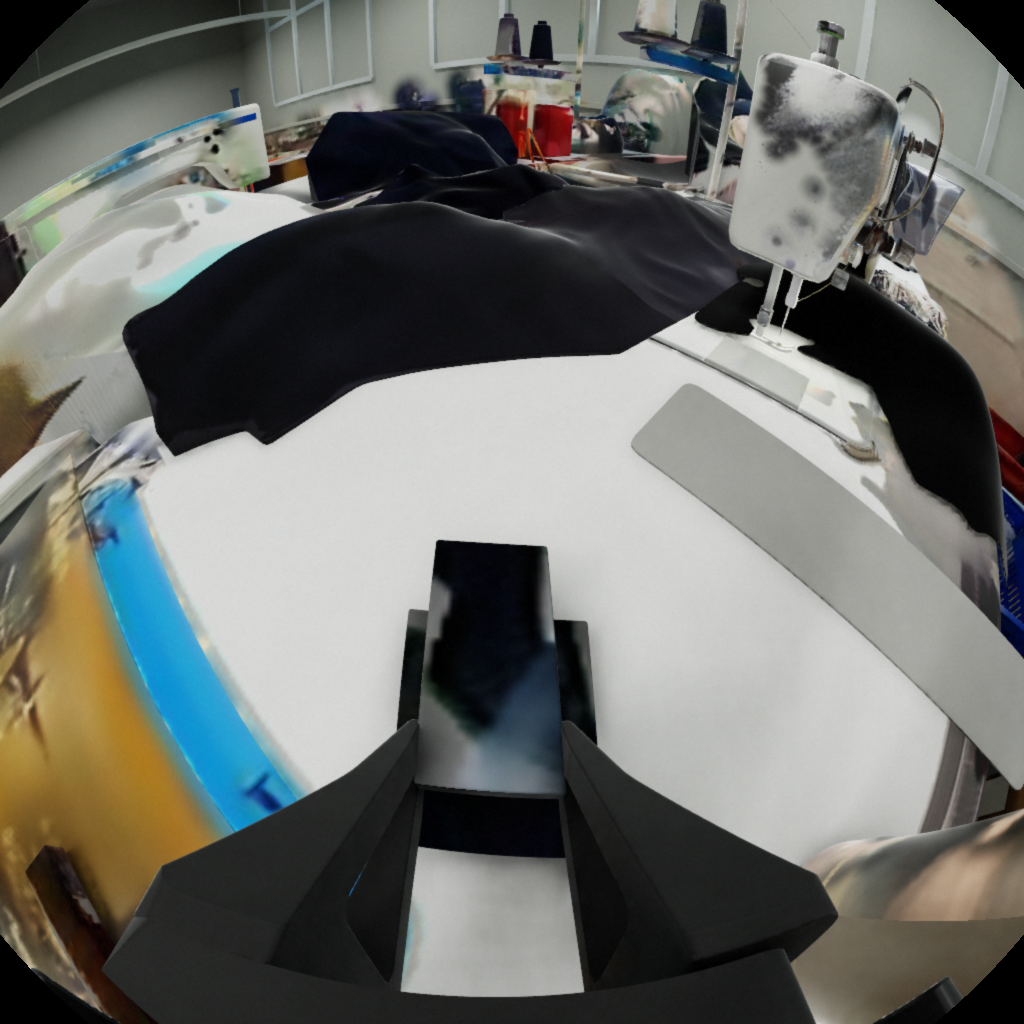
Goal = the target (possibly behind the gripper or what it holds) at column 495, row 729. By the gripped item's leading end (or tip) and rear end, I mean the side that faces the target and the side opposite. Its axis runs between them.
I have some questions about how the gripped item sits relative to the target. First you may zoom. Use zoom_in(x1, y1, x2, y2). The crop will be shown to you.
zoom_in(170, 380, 780, 990)
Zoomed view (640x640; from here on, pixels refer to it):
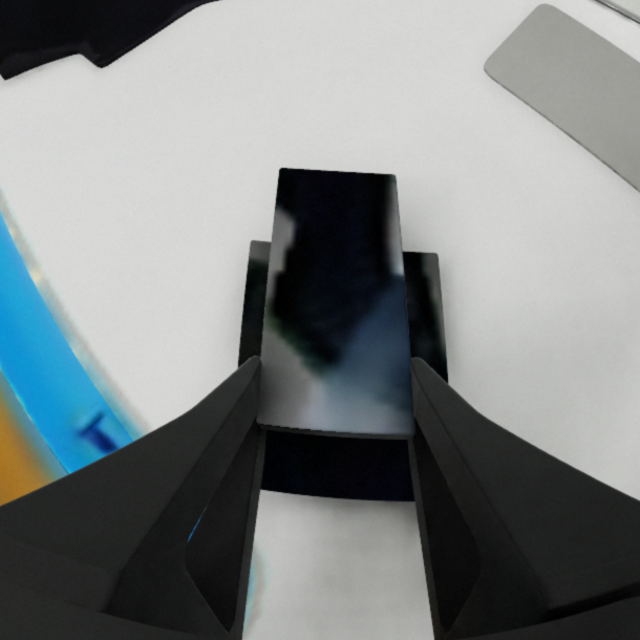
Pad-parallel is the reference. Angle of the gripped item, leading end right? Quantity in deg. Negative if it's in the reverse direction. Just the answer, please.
0
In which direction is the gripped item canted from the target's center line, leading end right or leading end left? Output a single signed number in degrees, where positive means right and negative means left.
-1
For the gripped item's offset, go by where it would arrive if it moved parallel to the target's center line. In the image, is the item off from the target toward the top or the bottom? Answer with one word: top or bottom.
top
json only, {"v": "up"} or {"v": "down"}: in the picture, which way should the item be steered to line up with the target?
{"v": "down"}
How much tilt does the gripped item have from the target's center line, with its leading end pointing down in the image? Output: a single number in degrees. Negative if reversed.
6
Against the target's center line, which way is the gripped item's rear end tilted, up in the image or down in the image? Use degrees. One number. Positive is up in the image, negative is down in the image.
6
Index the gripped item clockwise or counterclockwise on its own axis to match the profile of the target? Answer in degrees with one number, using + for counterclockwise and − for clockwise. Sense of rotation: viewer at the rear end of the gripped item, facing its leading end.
-1
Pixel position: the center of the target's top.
[341, 366]
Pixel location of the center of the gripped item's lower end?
[336, 297]
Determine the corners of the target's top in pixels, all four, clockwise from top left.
[250, 240], [438, 243], [453, 500], [225, 494]
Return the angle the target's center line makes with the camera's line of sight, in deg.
11°
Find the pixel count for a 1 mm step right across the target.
3.6
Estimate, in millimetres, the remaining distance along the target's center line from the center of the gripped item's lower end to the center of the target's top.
Unclear from nearly end-on: about 12 to 27 mm. A look from the side would settle it.
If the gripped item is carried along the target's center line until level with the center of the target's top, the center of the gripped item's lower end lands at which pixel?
[337, 316]
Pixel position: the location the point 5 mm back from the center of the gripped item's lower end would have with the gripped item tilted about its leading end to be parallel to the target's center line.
[335, 290]
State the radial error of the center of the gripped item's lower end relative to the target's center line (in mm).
15.1 mm
